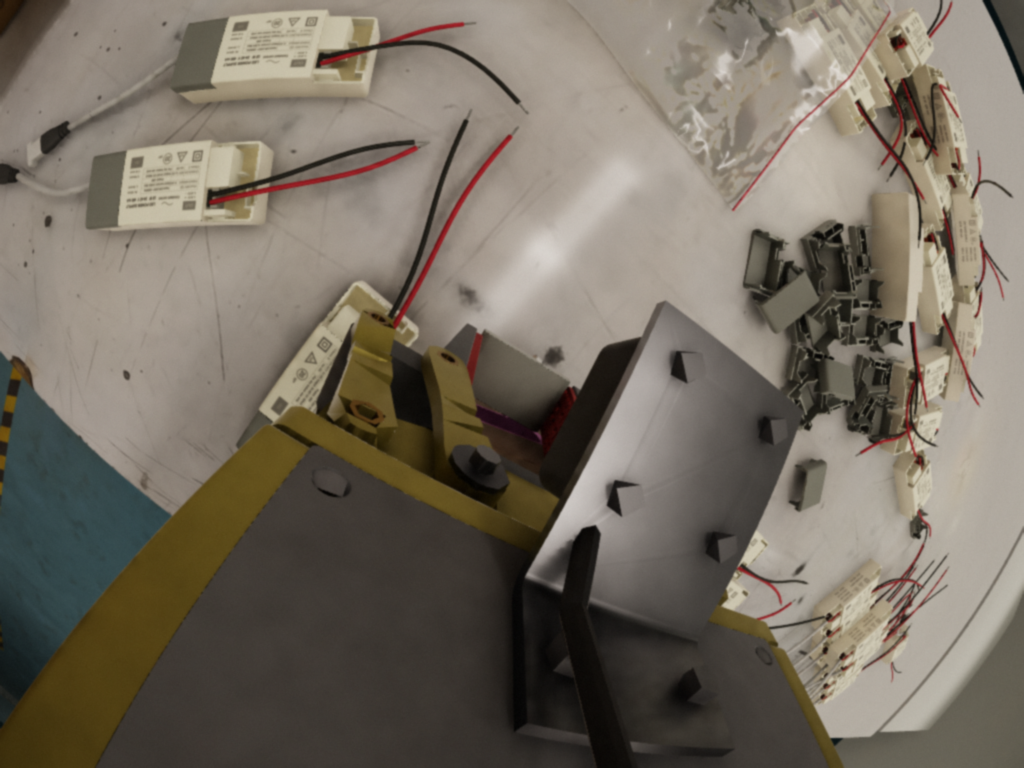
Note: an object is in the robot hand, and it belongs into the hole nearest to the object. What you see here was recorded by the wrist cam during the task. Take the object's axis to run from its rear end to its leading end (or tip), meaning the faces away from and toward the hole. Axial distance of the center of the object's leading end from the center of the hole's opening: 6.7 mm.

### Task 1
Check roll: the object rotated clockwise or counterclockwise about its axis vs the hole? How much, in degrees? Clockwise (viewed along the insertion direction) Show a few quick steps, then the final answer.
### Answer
Across its leading end, its midline runs from (454, 379) to (537, 427)
Matched to the hole, that would run from (454, 382) to (536, 424)
So it's rolled about 10° clockwise
So: clockwise, 10 degrees

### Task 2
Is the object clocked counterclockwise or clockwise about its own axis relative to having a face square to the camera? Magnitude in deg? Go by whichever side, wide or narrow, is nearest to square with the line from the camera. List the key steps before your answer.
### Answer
Across its leading end, its midline runs from (454, 379) to (537, 427)
Square to the camera, that would run from (455, 378) to (537, 429)
So it's rolled about 7° counterclockwise
So: counterclockwise, 7 degrees

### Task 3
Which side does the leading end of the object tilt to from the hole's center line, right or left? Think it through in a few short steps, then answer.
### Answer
Leading end at (496, 404)
20 mm back along its center line: (521, 363)
If it were straight, that would be at (516, 360)
The difference has a component of 5.6 px right
At about 2.47 px/mm, that's 5.6 / 2.47 = 2.3 mm
Its rear end leans asin(2.3 / 20) = 7° that way, so its leading end points left
So: left

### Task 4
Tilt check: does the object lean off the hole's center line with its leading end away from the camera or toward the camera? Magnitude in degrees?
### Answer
away, 3 degrees
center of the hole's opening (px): (490, 417)
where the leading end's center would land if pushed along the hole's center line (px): (489, 418)
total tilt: 7 degrees
